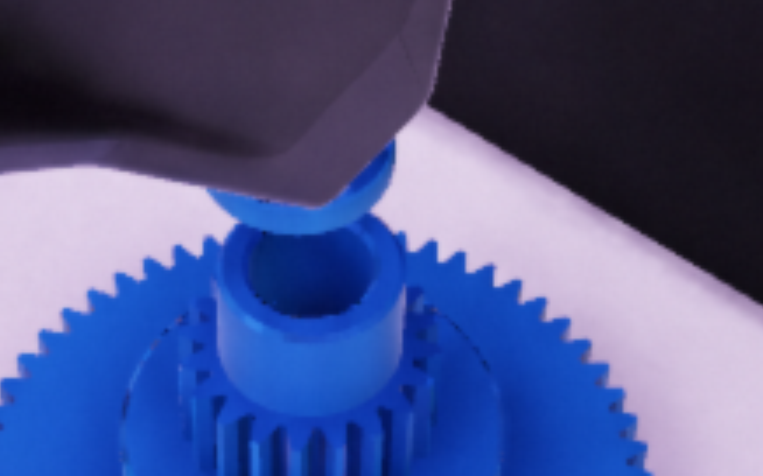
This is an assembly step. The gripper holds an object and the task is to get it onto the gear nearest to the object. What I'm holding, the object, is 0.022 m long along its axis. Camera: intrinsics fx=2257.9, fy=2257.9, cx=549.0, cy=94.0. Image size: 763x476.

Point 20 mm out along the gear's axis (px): (313, 93)
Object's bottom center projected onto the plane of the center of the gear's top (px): (296, 294)
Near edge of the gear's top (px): (311, 341)
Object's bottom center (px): (296, 162)
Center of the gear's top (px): (311, 263)
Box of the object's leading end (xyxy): [197, 89, 394, 239]
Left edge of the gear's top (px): (214, 263)

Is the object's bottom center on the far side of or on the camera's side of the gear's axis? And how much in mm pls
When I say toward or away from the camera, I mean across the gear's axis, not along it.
Camera's side, 3 mm

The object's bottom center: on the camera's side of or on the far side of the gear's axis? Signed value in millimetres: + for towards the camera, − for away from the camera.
3
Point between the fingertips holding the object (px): (320, 65)
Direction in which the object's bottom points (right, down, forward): [-0.09, 0.67, 0.74]
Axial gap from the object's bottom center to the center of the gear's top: 16 mm
